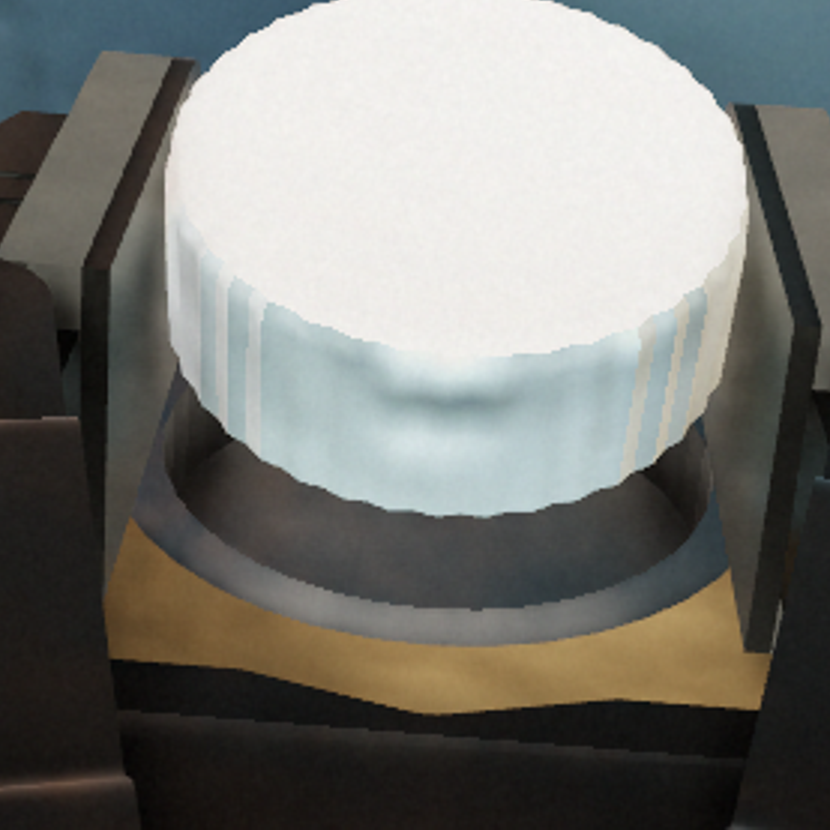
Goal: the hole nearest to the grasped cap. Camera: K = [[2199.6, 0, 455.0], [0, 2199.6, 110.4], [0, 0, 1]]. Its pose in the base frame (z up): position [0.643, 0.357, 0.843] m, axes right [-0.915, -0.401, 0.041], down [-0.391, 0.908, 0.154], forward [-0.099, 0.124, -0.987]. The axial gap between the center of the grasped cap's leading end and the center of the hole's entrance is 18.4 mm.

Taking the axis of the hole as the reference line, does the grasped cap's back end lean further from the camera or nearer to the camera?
nearer
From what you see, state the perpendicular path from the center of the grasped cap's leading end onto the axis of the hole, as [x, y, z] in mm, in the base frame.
[0.2, -2.9, -11.1]
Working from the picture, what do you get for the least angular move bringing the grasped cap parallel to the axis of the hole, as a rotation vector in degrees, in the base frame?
[15, 5, -1]
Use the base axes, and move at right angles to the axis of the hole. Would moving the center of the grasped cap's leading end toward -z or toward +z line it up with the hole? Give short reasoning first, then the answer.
Move to the right ≈ 0.1 mm, along [-0.94, -0.33, 0.06]
Move further from the camera ≈ 11.5 mm, along [0.03, -0.24, -0.97]
z: 0.1 × 0.06 + 11.5 × -0.97 = -11.1 mm
Answer: -z
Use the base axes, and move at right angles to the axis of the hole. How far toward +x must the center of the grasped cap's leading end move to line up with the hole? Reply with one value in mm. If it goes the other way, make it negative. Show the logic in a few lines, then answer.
Move to the right ≈ 0.1 mm, along [-0.94, -0.33, 0.06]
Move further from the camera ≈ 11.5 mm, along [0.03, -0.24, -0.97]
x: 0.1 × -0.94 + 11.5 × 0.03 = 0.3 mm
Answer: 0.3
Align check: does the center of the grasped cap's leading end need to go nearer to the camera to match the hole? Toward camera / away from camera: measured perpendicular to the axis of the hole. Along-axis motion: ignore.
no
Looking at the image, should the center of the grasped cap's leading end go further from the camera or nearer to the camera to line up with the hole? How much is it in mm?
further, 11.5 mm
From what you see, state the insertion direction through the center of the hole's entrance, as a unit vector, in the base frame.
[-0.33, 0.91, -0.24]
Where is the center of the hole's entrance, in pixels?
[438, 446]
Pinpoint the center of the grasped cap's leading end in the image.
[448, 304]
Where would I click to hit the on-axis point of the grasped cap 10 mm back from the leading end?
[457, 196]
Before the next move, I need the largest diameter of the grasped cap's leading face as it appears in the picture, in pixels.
561 px
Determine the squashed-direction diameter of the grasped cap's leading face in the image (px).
388 px
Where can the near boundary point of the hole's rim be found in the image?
[425, 608]
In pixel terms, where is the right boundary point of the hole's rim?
[712, 468]
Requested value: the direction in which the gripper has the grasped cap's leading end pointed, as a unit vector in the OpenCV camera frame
[-0.06, 0.78, 0.62]
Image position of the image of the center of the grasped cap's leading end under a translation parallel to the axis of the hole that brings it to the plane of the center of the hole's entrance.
[430, 528]
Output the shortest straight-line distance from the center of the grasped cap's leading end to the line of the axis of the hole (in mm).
11.5 mm
